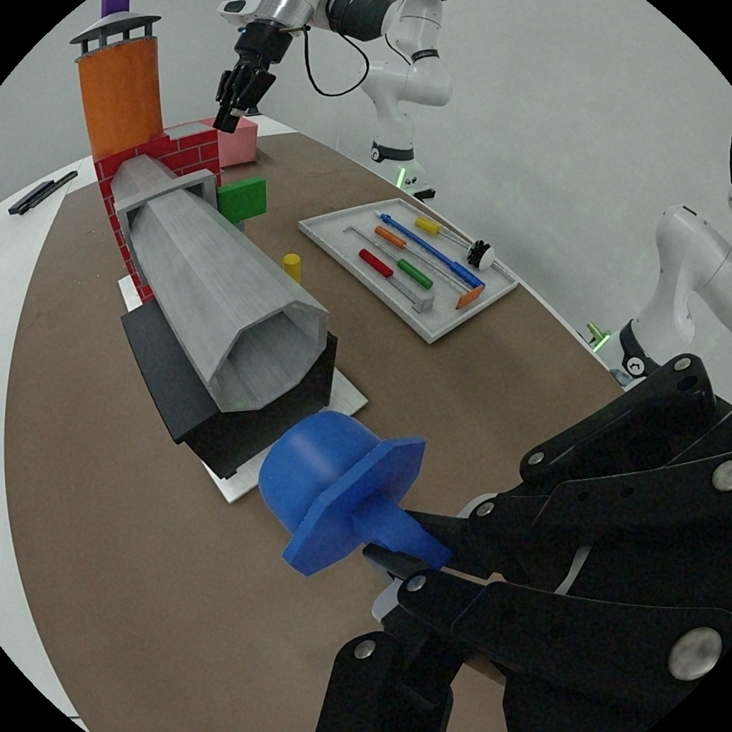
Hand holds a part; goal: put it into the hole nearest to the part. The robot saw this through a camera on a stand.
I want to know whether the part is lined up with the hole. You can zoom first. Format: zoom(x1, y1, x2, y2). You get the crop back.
zoom(30, 260, 450, 680)
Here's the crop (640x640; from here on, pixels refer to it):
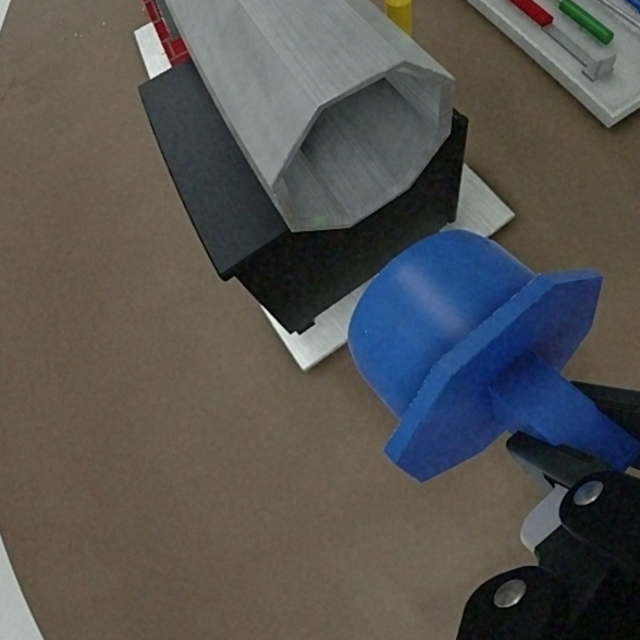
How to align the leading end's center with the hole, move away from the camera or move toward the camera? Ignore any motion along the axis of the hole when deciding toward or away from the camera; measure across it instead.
toward
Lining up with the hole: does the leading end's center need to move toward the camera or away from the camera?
toward
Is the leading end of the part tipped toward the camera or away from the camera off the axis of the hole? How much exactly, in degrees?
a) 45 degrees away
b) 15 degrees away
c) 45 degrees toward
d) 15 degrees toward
b
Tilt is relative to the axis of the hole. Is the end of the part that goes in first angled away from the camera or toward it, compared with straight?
away
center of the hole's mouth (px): (372, 156)
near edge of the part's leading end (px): (382, 267)
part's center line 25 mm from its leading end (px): (487, 365)
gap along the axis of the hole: 37.4 mm
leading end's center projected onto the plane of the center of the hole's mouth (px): (341, 202)
